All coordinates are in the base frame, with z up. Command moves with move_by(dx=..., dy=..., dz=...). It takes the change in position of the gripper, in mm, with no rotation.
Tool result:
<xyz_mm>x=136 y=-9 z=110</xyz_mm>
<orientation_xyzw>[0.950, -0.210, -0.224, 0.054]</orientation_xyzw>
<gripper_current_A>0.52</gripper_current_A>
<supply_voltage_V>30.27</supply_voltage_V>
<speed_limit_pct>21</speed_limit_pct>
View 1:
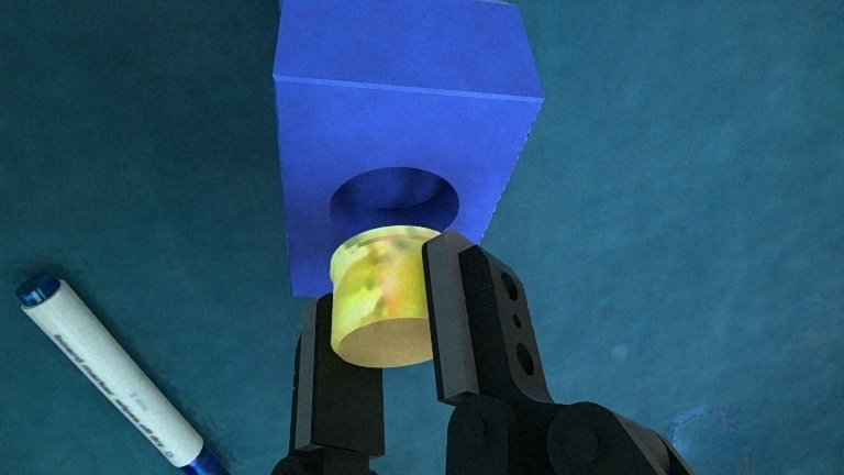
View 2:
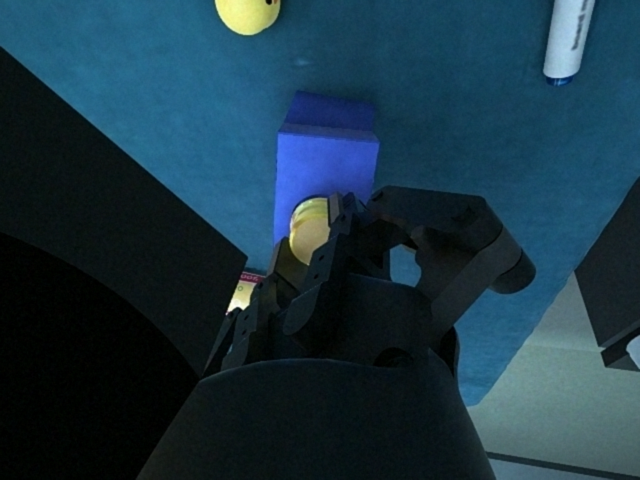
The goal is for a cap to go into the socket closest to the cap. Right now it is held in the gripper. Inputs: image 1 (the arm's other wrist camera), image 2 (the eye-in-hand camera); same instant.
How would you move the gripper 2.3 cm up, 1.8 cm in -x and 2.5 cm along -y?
move_by(dx=-18, dy=-25, dz=23)
